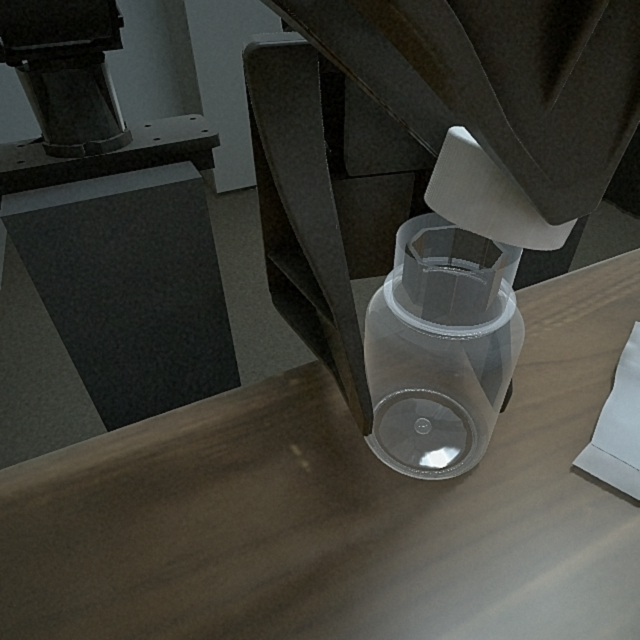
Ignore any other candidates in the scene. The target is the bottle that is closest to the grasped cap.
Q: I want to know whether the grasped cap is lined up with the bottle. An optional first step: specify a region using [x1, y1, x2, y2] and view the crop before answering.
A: [340, 130, 640, 430]
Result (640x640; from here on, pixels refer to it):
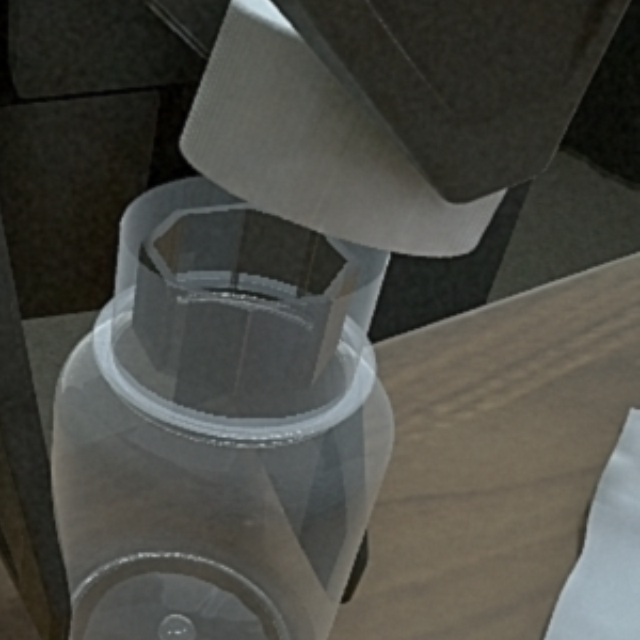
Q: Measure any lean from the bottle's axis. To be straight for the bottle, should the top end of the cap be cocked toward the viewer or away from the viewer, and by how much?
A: Toward the viewer, 11°
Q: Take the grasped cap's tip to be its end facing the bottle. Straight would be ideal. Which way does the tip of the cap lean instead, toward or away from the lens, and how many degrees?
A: Toward the lens, 11°
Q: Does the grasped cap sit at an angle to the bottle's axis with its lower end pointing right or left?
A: left
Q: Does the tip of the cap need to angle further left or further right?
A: Further right
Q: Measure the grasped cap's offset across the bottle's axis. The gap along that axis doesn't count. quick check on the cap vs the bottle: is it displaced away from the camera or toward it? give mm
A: away from the camera, 7.1 mm
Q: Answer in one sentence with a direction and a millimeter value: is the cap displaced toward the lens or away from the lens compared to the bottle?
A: It is displaced 7.1 mm away from the lens.
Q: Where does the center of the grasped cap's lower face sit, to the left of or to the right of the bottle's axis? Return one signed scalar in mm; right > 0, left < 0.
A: +7.2
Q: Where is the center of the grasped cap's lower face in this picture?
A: x=324, y=187
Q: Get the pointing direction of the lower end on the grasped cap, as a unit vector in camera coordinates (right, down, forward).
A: [-0.23, 0.82, 0.53]
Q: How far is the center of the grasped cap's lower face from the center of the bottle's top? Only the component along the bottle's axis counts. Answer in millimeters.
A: 6.4 mm
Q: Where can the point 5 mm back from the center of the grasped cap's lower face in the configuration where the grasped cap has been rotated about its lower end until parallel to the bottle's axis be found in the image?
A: x=333, y=149
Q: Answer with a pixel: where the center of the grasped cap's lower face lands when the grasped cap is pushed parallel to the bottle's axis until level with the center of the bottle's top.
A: x=313, y=233
